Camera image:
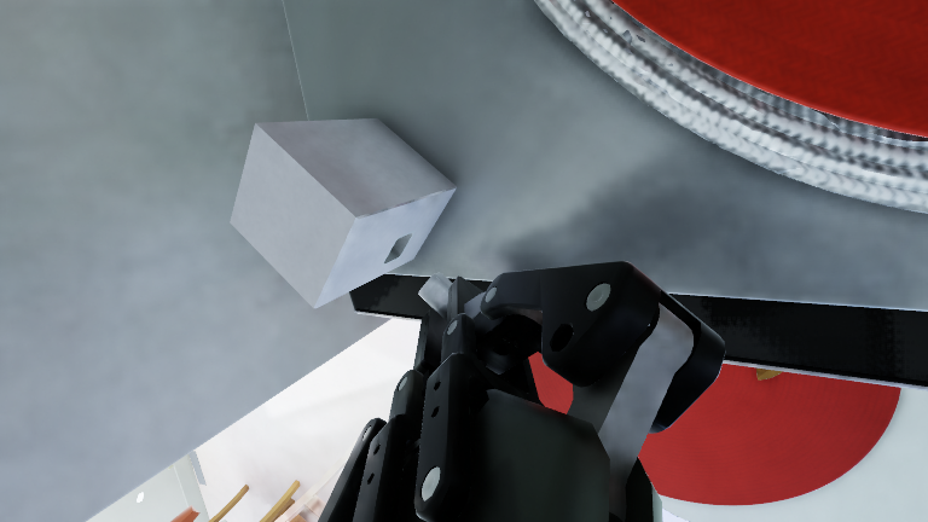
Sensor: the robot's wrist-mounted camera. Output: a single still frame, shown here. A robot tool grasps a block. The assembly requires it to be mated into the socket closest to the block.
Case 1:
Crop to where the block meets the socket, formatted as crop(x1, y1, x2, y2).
crop(340, 170, 470, 300)
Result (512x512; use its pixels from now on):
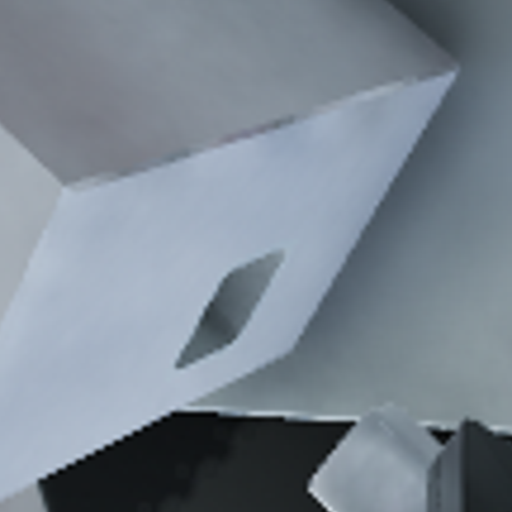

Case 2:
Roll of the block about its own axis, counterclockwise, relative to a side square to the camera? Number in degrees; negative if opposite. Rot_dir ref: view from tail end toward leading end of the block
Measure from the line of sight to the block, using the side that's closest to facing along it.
22

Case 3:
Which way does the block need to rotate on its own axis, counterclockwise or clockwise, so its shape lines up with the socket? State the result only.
counterclockwise

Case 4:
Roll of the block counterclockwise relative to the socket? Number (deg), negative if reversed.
-17
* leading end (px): x=348, y=441
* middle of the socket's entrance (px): x=231, y=309
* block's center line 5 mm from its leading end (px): x=381, y=473
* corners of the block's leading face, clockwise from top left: x=366, y=406, x=395, y=396, x=331, y=475, x=300, y=488
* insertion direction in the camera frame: [-0.73, -0.66, 0.19]
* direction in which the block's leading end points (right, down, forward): [-0.73, -0.67, 0.17]

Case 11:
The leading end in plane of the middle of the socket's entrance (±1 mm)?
no
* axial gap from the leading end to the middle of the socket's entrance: 19 mm
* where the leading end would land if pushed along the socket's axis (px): x=224, y=325
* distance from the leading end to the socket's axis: 3 mm
